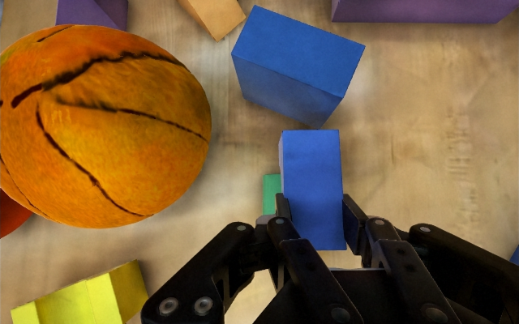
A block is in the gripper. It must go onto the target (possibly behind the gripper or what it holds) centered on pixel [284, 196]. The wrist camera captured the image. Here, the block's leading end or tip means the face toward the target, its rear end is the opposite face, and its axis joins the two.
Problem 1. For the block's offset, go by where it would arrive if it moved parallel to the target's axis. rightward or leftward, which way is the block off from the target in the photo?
rightward

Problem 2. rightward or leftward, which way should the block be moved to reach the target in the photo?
leftward

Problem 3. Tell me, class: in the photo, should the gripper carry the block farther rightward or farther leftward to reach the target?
It should carry it farther leftward.

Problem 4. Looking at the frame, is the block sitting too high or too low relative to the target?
Too high

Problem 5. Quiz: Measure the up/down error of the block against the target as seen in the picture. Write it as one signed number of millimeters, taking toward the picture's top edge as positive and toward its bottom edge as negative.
+4.4 mm

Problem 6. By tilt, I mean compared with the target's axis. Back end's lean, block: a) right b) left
a
